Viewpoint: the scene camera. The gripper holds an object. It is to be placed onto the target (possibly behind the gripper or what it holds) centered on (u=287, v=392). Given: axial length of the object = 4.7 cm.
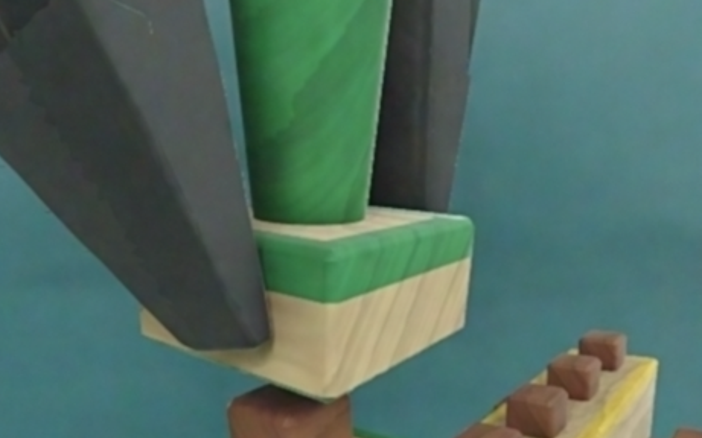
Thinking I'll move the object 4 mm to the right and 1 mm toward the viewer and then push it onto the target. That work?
Not yet. That move goes the wrong way. Tilt the object's top 5° to the left and 5° away from the viewer, pivoting on its leading end. Move the object 4 mm to the left and 1 mm toward the viewer. Then slide it straight on.
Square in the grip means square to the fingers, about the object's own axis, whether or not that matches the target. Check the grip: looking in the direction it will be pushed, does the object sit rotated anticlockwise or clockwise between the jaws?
It sits rotated anticlockwise between the jaws.
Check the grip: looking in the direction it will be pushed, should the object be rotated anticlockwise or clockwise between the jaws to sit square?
It should be rotated clockwise between the jaws.
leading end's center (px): [308, 335]
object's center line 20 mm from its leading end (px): [309, 182]
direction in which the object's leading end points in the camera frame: [-0.02, 0.93, 0.37]
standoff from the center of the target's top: 8 mm
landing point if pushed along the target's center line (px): [313, 388]
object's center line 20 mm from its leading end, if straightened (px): [295, 181]
